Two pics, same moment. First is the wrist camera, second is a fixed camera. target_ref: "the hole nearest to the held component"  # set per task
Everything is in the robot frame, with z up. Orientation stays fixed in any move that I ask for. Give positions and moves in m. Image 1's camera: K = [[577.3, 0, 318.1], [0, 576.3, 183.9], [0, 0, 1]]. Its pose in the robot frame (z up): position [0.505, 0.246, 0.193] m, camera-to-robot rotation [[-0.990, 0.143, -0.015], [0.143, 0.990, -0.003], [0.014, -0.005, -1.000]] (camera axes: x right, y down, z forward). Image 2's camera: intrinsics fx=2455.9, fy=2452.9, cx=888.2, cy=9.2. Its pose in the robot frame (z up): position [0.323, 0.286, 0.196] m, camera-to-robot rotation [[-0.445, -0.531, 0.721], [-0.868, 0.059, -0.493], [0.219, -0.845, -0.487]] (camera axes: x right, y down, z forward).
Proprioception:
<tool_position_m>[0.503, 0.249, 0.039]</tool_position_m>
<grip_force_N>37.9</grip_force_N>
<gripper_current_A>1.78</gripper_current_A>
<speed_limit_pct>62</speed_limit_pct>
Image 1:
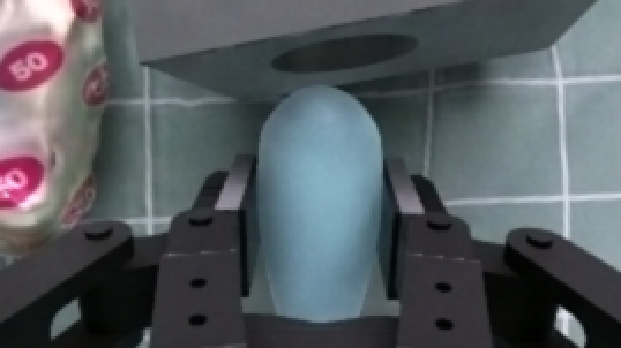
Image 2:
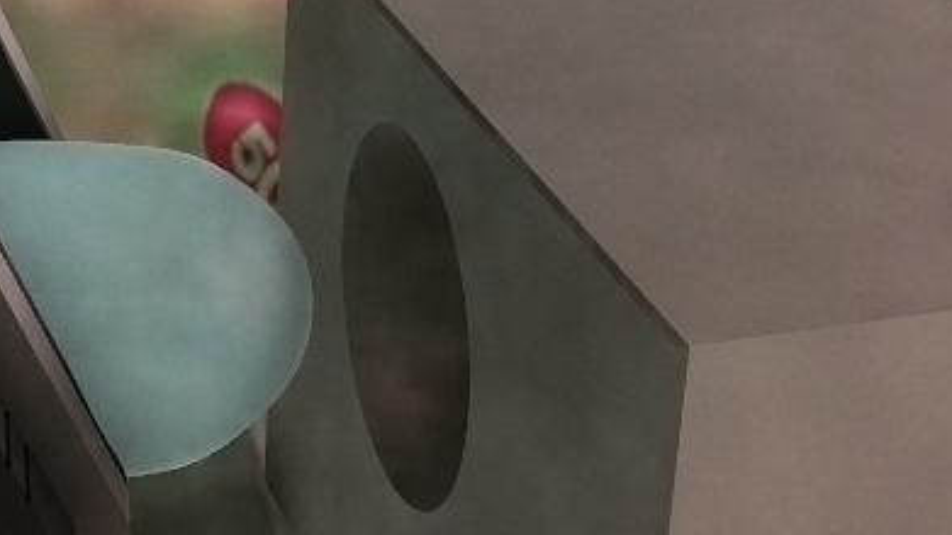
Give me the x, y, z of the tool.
[0.503, 0.249, 0.039]
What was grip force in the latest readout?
37.9 N
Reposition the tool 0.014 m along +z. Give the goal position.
[0.503, 0.249, 0.053]
